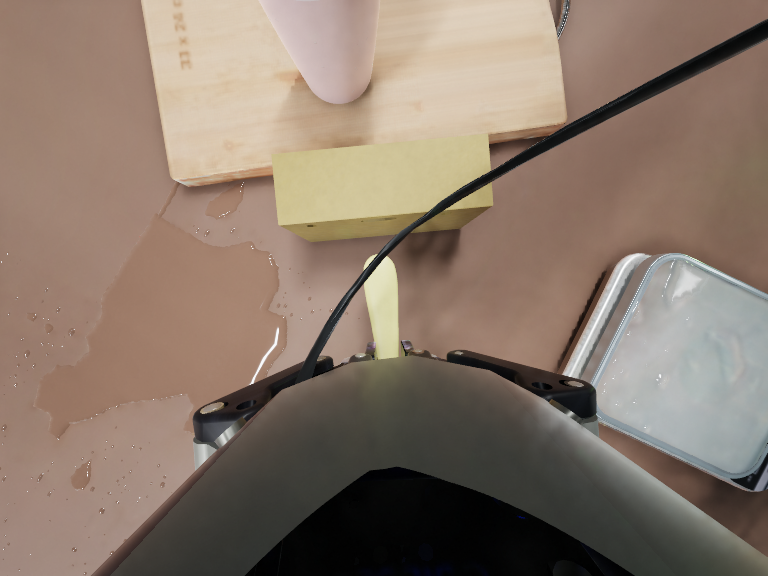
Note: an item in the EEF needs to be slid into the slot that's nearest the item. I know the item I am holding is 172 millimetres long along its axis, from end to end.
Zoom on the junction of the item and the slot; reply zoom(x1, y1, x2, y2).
zoom(280, 160, 490, 370)
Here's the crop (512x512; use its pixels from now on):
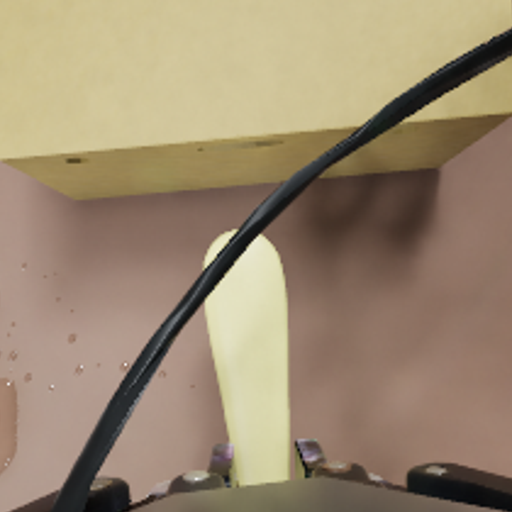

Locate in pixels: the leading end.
(238, 229)

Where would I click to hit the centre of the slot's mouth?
(241, 145)

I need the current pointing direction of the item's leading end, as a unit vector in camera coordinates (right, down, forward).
[-0.09, -1.00, -0.01]

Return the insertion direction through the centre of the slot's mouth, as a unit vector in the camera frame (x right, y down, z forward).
[-0.09, -1.00, -0.03]

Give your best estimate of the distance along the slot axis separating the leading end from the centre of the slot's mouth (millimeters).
22 mm

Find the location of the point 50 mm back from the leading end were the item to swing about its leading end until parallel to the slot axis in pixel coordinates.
(254, 406)

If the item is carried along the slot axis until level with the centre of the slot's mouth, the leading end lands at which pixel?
(231, 150)

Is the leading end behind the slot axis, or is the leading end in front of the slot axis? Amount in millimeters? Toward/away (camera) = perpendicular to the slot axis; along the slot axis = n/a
Can't tell exactly from this view: somewhere between 3 mm behind and 14 mm behind. A closer look or another angle would help.

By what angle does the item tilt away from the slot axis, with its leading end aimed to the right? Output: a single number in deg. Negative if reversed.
0

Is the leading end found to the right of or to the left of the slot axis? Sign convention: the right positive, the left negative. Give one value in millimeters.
-3
